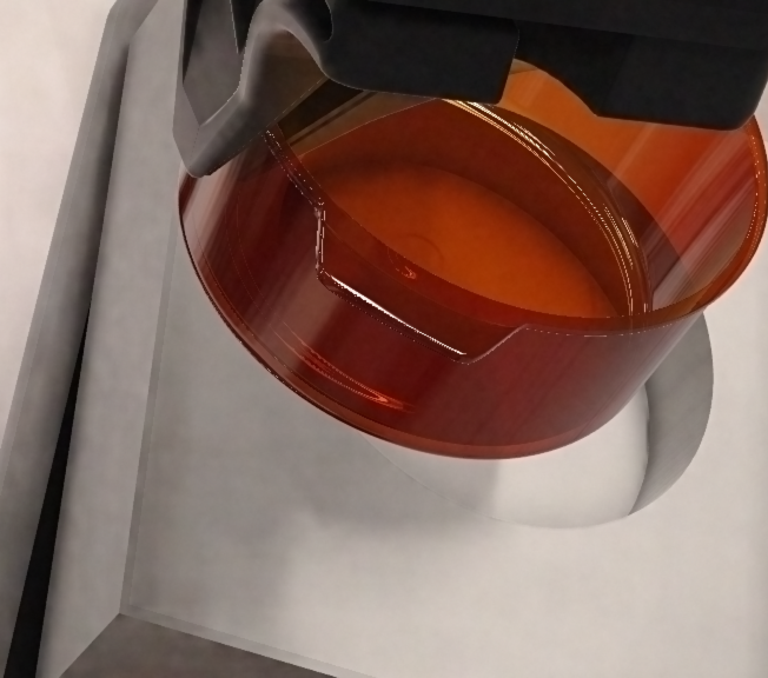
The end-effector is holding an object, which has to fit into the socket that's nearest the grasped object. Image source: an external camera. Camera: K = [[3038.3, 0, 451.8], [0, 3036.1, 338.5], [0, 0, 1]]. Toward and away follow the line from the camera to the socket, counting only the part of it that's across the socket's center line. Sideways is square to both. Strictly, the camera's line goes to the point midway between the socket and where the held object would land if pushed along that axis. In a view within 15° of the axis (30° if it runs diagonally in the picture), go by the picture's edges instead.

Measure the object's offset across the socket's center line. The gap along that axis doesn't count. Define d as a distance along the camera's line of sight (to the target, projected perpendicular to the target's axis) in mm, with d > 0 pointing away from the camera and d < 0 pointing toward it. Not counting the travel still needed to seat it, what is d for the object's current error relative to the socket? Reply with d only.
-24

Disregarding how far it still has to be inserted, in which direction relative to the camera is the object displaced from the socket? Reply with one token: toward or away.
toward

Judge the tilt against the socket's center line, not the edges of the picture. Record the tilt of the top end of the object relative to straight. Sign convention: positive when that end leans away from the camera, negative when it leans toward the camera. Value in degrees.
2.4°

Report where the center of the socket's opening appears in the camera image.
[502, 304]

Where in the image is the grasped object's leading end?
[415, 258]

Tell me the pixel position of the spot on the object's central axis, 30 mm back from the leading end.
[489, 135]

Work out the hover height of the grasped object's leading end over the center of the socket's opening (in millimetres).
20 mm

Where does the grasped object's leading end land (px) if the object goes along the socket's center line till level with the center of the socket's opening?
[358, 321]

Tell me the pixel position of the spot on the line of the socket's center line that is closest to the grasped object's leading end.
[561, 244]
